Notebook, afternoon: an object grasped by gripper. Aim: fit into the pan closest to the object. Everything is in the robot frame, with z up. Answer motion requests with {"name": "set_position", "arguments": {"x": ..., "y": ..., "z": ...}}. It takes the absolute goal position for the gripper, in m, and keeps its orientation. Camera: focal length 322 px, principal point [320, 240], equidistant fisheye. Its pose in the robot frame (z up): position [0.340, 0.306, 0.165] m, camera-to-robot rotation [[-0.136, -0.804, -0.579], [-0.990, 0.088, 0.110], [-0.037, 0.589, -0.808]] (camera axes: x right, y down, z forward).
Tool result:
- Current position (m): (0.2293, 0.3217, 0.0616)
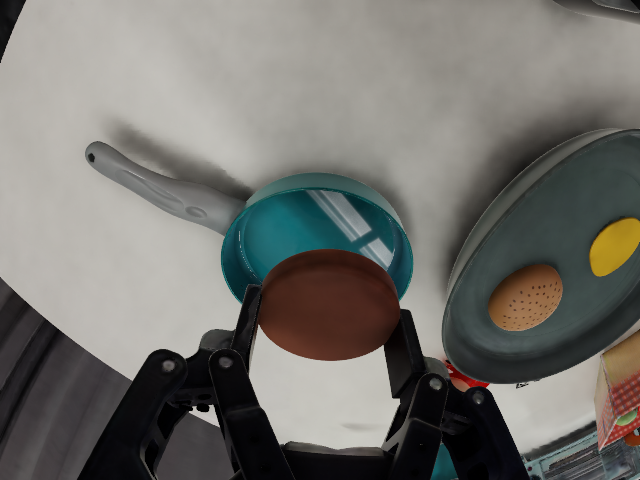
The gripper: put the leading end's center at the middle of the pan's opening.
{"name": "set_position", "arguments": {"x": 0.2144, "y": 0.3319, "z": 0.0264}}
